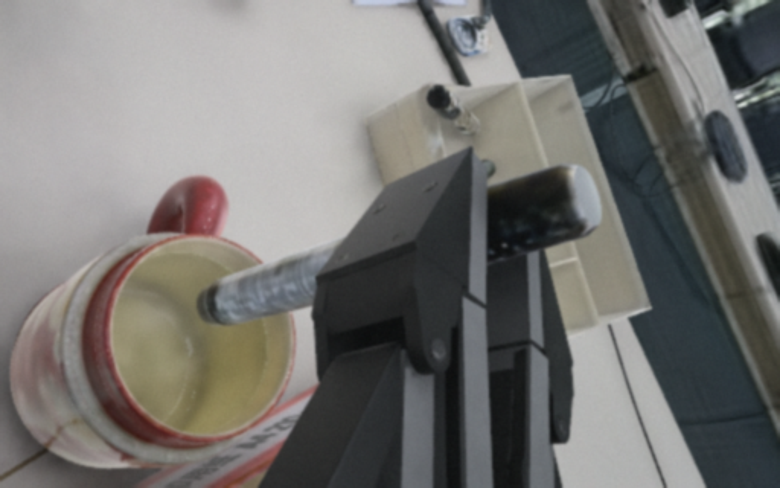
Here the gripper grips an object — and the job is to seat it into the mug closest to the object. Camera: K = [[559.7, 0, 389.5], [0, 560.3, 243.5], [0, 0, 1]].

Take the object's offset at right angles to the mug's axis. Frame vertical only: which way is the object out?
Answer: Toward the top
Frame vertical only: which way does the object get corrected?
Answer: Toward the bottom
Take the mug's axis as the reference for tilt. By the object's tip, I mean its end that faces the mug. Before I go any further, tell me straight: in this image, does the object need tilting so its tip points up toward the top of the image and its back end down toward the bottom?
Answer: No
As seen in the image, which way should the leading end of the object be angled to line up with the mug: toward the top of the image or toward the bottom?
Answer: bottom
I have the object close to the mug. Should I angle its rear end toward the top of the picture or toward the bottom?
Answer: Top
